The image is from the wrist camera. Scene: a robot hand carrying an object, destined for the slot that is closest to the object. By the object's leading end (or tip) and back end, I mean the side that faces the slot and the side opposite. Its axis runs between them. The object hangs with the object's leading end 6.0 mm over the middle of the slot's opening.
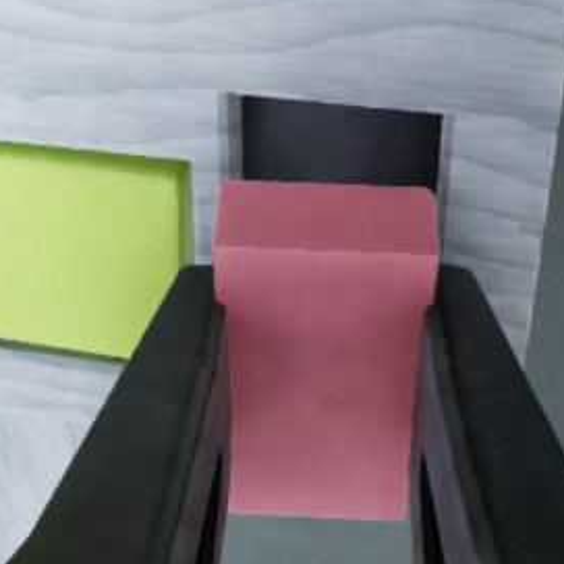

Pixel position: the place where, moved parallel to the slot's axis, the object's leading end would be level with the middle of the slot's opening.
(327, 281)
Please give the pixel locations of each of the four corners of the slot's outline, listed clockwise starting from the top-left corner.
(220, 94), (450, 116), (422, 444), (230, 417)
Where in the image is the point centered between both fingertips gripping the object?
(323, 303)
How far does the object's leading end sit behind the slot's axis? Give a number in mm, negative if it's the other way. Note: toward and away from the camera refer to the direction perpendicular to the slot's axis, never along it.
-0.1
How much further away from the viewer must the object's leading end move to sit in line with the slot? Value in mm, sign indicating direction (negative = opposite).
0.1
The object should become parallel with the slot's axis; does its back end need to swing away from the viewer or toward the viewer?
toward
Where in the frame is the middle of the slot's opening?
(329, 282)
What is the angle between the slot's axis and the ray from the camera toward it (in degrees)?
47
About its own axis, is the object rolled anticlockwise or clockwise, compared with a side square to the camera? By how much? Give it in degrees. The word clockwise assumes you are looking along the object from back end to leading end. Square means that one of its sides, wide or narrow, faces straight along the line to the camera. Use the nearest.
1° clockwise
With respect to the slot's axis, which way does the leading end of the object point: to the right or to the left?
left
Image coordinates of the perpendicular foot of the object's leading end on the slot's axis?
(322, 329)
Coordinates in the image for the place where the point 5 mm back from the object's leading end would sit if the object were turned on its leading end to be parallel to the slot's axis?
(314, 371)
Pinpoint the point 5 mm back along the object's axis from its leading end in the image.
(320, 375)
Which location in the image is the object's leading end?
(320, 328)
